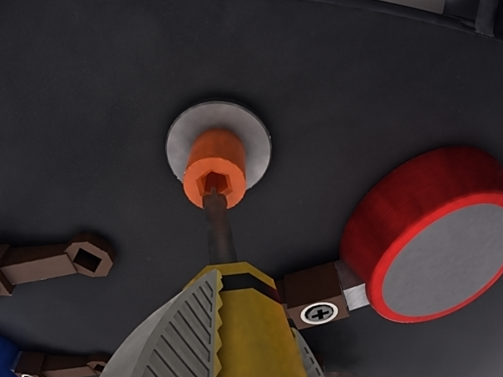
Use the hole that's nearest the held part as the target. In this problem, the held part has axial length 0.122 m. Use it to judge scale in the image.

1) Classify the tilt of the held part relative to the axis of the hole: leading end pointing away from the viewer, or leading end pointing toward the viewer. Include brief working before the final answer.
If it were straight, the held part would be seen about 34° from end-on
It's seen about 26° from end-on
Its tail end leans 34 - 26 = 8° toward the viewer, so its leading end points away from the viewer
=> away
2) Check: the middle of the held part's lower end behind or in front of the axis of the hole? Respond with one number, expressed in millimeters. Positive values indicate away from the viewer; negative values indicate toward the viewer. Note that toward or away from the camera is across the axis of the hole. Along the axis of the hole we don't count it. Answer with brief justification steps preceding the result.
Leading end at x=213, y=195, hole at x=214, y=185
Gap along the axis ≈ 4.8 mm
Pushed straight in, it lands at x=214, y=189
Its miss has a component of 4.0 px away from the viewer
Scale that way ≈ 1.89 px/mm
Offset = 4.0 / 1.89 = 2.1 mm
=> 2.1
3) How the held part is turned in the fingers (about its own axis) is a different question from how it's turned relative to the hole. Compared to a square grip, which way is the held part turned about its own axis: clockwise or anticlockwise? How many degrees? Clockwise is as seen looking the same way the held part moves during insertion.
1 deg anticlockwise
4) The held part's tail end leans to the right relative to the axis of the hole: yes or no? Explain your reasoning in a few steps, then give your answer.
Leading end at x=213, y=195
50 mm back along its center line: x=224, y=265
If it were straight, that would be at x=204, y=282
The difference has a component of 17.1 px to the right
At about 3.21 px/mm, that's 17.1 / 3.21 = 5.3 mm
Its tail end leans asin(5.3 / 50) = 6° that way, so its leading end points to the left
=> yes
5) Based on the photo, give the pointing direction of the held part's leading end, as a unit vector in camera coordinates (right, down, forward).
[-0.16, -0.28, 0.95]
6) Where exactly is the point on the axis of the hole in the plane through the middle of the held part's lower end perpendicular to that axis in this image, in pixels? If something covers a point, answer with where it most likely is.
x=213, y=191
